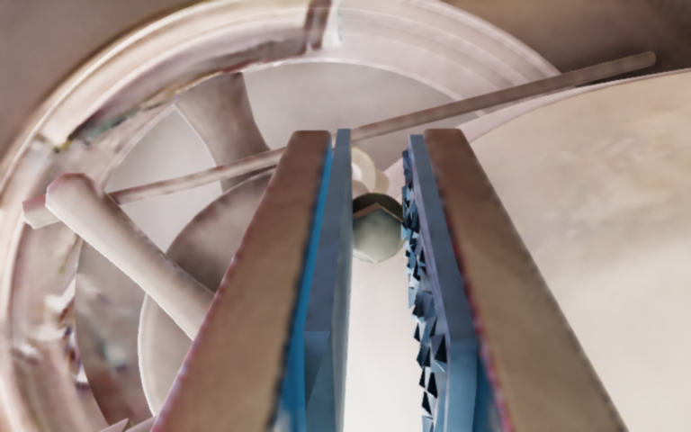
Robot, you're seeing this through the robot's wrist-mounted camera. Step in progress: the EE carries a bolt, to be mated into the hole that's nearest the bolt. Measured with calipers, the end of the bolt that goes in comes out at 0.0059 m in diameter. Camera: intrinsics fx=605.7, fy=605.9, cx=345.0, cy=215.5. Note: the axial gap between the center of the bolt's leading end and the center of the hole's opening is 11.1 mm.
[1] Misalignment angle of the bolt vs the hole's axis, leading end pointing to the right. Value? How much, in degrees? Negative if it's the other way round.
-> -2
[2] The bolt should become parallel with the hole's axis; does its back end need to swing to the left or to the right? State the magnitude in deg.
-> Left, 2 deg
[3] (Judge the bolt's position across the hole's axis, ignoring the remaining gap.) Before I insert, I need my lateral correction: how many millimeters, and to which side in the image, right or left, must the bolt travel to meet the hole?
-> 1.1 mm, left
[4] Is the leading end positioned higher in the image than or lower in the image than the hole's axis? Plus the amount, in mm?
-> Lower, 2.8 mm
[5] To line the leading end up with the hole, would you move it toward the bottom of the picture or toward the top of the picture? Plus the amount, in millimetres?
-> Up, 2.8 mm
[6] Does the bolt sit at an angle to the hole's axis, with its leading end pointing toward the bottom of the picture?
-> No
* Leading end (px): (354, 192)
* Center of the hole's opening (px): (346, 176)
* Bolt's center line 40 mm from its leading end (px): (377, 235)
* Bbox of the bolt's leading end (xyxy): [341, 179, 367, 205]
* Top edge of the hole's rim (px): (346, 162)
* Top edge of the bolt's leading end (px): (354, 179)
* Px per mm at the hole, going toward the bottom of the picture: 4.1
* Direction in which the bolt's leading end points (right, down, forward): [-0.08, -0.21, 0.97]
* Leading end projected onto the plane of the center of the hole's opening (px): (351, 188)
